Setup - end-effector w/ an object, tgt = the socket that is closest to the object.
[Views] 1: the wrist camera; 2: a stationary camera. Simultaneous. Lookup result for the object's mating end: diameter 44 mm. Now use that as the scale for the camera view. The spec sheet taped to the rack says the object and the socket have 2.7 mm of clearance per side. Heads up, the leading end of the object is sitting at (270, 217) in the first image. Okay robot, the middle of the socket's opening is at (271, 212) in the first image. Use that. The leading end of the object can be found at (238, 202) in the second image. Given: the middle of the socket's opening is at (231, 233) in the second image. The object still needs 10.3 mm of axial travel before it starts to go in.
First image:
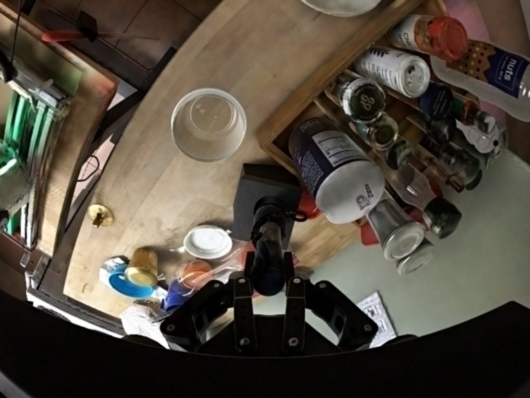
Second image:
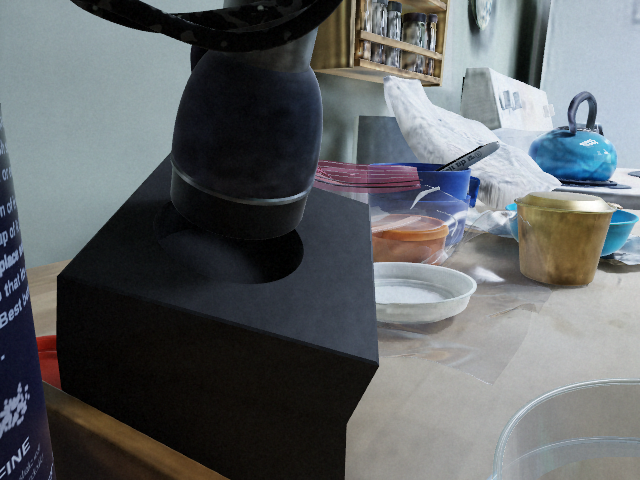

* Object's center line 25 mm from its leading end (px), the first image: (270, 224)
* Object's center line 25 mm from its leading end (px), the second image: (250, 130)
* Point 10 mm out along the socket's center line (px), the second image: (238, 208)
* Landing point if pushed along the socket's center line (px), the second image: (232, 228)
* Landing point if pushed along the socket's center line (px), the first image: (271, 214)

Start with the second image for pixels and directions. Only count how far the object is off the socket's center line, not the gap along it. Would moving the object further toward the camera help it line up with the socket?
Yes
